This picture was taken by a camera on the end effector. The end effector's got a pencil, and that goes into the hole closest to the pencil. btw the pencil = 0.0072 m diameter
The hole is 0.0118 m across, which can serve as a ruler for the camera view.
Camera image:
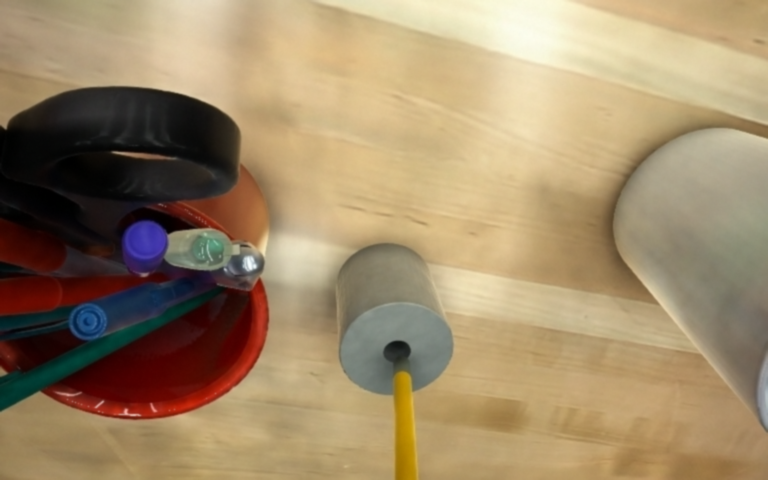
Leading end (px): x=401, y=361
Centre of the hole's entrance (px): x=397, y=351
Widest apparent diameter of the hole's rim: 28 px
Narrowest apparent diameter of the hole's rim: 22 px
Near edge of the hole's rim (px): x=394, y=340
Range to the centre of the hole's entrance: 24.1 cm
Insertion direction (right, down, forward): [-0.10, -0.45, 0.89]
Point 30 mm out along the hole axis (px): x=406, y=401
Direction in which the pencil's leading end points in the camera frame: [0.01, -0.27, 0.96]
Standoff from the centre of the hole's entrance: 2.0 mm
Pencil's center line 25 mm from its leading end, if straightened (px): x=410, y=403
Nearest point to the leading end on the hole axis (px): x=397, y=354
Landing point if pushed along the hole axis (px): x=400, y=358
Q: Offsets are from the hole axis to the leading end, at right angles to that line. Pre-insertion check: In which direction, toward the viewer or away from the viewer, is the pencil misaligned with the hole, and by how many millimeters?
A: Away from the viewer, 4.0 mm
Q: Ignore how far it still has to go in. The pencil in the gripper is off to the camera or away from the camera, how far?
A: Away from the camera, 4.0 mm.
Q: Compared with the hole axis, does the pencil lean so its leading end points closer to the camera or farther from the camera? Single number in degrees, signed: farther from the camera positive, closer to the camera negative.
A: 12
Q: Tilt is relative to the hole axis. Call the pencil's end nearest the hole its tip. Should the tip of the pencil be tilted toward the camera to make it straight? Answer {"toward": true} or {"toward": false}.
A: {"toward": true}
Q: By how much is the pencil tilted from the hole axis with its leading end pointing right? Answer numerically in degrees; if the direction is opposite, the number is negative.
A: 4
